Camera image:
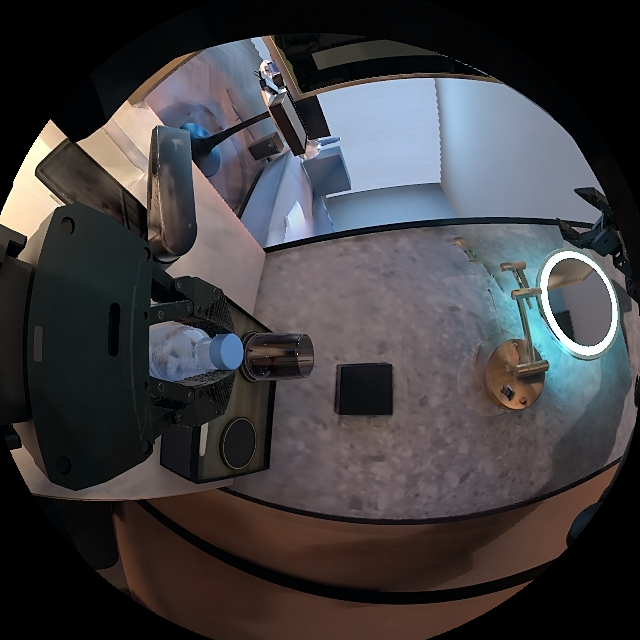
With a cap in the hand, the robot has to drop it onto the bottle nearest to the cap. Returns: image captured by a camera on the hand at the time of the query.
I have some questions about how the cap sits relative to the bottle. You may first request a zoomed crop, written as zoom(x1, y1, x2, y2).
zoom(150, 310, 250, 410)
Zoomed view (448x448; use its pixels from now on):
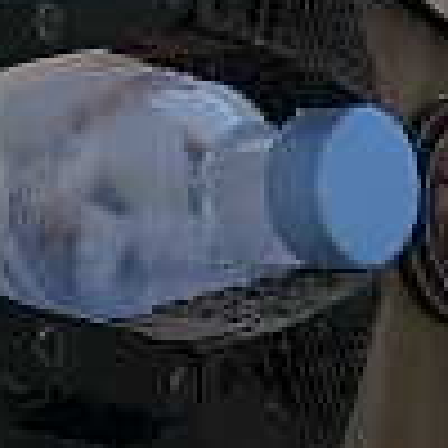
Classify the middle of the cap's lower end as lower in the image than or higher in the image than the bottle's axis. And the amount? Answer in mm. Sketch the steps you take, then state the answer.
Leading end at (319, 187), bottle at (295, 200)
Gap along the axis ≈ 6.6 mm
Pushed straight on, it lands at (295, 188)
Its miss has a component of 12.7 px up in the image
Scale that way ≈ 5.12 px/mm
Offset = 12.7 / 5.12 = 2.5 mm
Answer: 2.5 mm higher
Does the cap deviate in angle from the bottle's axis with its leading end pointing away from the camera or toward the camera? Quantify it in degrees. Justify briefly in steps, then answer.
Leading end at (319, 187)
10 mm back along its center line: (357, 187)
If it were straight, that would be at (357, 187)
The difference has a component of 0.2 px away from the camera
At about 3.44 px/mm, that's 0.2 / 3.44 = 0.1 mm
Its tail end leans asin(0.1 / 10) = 1° that way, so its leading end points toward the camera
Answer: 1° toward
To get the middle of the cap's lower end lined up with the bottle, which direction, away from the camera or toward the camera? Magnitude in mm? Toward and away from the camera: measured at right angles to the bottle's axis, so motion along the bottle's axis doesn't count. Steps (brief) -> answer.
Leading end at (319, 187), bottle at (295, 200)
Gap along the axis ≈ 6.6 mm
Pushed straight on, it lands at (295, 188)
Its miss has a component of 0.5 px away from the camera
Scale that way ≈ 3.48 px/mm
Offset = 0.5 / 3.48 = 0.1 mm
Answer: 0.1 mm toward
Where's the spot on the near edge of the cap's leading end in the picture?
(263, 187)
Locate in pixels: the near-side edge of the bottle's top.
(248, 201)
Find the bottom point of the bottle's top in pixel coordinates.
(297, 265)
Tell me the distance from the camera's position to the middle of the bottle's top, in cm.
21.0 cm
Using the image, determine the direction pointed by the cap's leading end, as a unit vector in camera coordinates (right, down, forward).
[-0.95, 0.08, 0.31]
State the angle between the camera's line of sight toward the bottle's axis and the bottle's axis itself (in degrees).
45
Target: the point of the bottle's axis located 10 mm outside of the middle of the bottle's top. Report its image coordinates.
(331, 200)
